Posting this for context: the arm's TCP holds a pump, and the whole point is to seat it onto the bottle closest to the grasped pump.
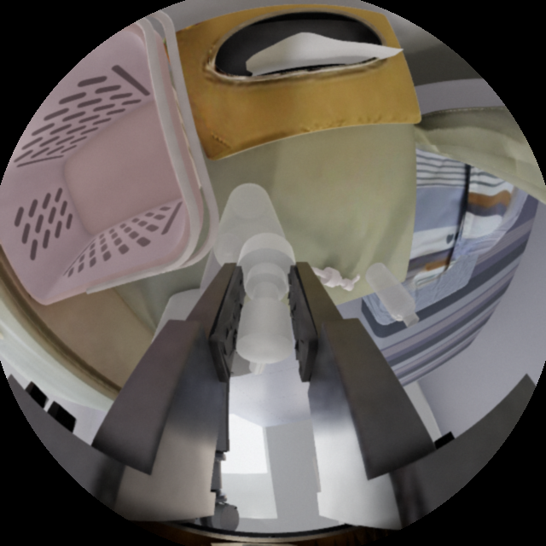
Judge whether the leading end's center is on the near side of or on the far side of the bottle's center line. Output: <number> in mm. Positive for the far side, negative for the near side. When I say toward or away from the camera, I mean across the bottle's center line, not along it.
-9.8
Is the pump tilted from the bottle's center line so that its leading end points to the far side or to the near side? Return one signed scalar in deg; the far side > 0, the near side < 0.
0
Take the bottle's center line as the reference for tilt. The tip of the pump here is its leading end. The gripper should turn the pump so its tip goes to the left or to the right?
So the tip goes to the left.
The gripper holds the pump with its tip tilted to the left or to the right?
The tip is tilted to the right.
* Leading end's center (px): (267, 256)
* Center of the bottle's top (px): (250, 258)
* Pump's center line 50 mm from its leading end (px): (262, 351)
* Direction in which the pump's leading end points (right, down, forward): [0.00, -0.59, 0.81]
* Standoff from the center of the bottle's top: 16.2 mm
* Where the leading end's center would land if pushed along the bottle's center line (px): (264, 241)
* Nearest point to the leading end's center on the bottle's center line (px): (250, 275)
